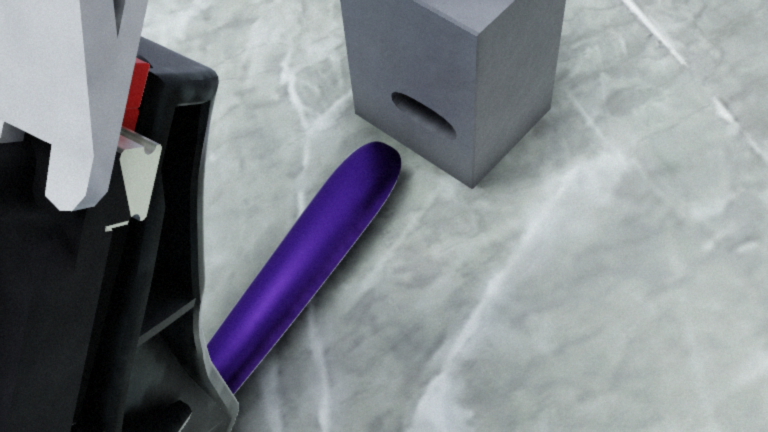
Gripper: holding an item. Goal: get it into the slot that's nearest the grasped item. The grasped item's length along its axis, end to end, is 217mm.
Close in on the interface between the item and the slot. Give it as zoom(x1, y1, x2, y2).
zoom(200, 60, 510, 370)
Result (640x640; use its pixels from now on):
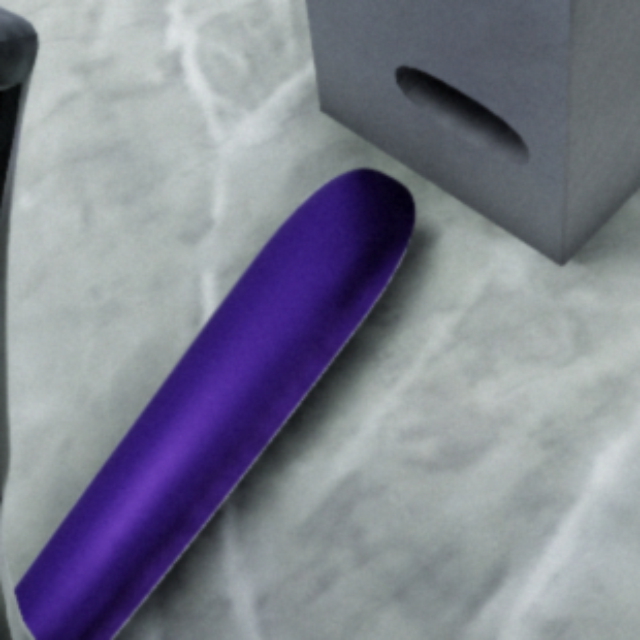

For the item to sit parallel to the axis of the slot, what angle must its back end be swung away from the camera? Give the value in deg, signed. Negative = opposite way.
4

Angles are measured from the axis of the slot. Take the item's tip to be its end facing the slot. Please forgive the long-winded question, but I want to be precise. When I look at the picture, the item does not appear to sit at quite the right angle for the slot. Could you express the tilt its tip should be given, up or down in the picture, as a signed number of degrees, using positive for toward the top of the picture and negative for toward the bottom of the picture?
-8°

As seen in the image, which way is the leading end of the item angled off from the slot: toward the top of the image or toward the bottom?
top

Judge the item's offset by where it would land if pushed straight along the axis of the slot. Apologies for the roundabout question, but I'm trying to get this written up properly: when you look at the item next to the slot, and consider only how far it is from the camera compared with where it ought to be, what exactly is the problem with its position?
It's too far from the camera

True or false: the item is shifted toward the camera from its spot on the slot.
False

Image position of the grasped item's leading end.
(387, 179)

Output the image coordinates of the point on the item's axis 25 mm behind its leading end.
(285, 315)

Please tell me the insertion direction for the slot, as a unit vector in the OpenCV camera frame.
[0.66, -0.65, 0.38]

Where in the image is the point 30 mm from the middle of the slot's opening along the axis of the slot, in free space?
(305, 263)

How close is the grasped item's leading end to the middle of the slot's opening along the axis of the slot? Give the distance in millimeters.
7.3 mm

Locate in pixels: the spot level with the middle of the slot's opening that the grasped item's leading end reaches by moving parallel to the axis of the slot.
(423, 145)
